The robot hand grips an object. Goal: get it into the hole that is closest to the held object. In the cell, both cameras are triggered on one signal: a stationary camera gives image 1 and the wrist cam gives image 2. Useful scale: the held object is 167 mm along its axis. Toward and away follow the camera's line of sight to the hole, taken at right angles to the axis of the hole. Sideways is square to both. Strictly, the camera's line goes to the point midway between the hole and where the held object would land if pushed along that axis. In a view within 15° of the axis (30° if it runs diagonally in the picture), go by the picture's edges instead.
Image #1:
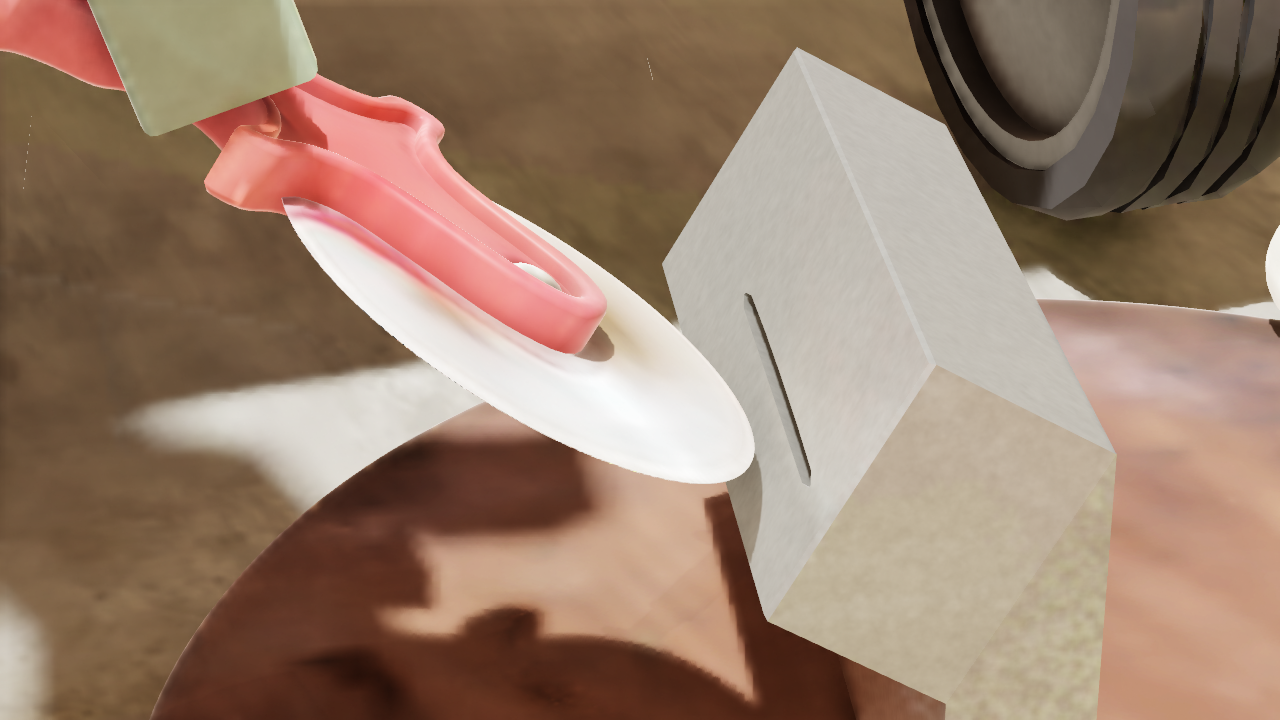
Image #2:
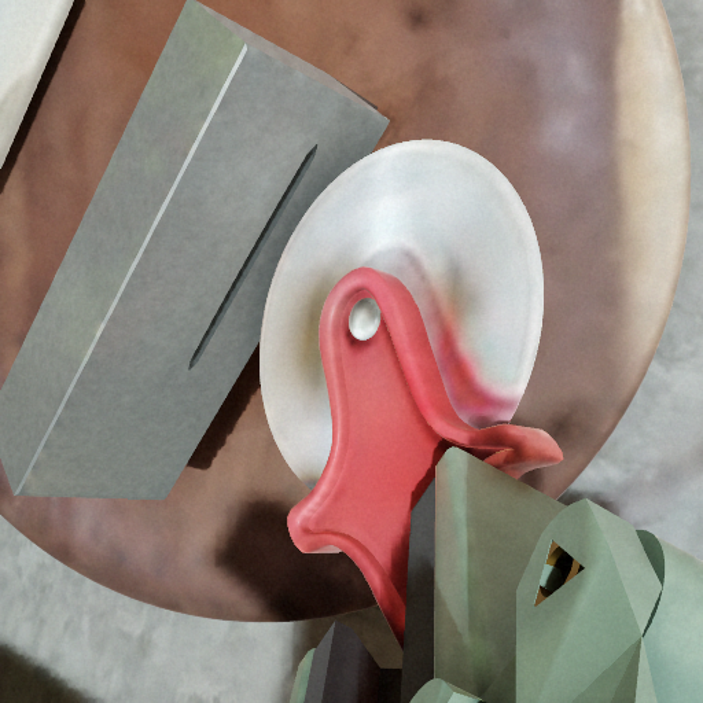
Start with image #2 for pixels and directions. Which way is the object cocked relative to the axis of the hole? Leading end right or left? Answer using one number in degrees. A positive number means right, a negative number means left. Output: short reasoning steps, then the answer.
Leading end at (297, 225)
50 mm back along its center line: (418, 371)
If it were straight, that would be at (431, 364)
The difference has a component of 14.3 px left
At about 5.67 px/mm, that's 14.3 / 5.67 = 2.5 mm
Its back end leans asin(2.5 / 50) = 3° that way, so its leading end points right
Answer: 3
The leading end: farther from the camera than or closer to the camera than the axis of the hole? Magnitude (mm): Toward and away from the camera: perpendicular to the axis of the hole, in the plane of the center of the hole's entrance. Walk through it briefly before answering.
Image #2: leading end at (297, 225), hole at (248, 263)
Image #1: leading end at (752, 434), hole at (776, 383)
Let g be the gap along the axis, d the offset away from image #2's camera, and s the offset to the right in image #2
s ≈ 13.4 mm
In image #2 it looks 0.4 mm out along the axis: 0.67 g + 0.74 d - 0.04 s = 0.4
In image #1 it looks -0.1 mm out along the axis: 0.94 g + 0.23 d - 0.25 s = -0.1
Solving: g = 4.0 mm, d = -2.4 mm
Answer: closer, 2.4 mm
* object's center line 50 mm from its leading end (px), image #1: (424, 256)
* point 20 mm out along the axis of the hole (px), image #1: (648, 321)
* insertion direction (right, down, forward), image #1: [0.86, 0.42, 0.30]
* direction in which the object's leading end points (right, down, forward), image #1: [0.84, 0.46, 0.28]
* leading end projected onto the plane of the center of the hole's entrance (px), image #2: (289, 216)
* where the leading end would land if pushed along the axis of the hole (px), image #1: (777, 447)
